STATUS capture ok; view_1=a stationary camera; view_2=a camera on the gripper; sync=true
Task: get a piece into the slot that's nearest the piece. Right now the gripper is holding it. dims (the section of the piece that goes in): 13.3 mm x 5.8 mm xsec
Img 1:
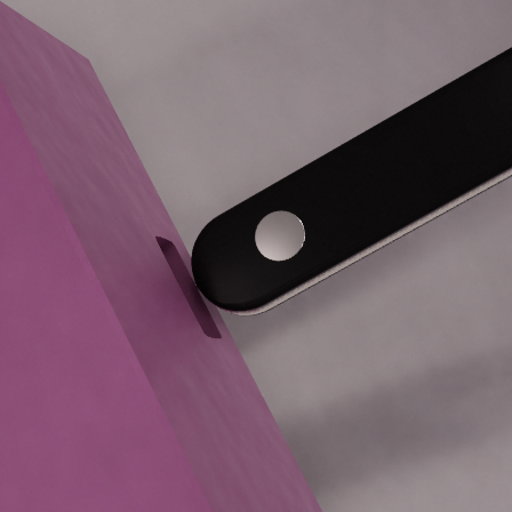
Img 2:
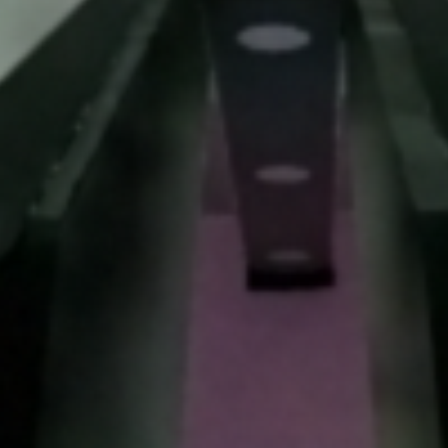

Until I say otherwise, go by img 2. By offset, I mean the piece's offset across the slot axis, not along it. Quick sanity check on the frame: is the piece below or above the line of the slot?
Above

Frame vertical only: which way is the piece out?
Toward the top

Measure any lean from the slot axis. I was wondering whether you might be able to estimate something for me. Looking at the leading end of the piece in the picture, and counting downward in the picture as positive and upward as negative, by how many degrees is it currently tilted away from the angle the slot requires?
+3.7°
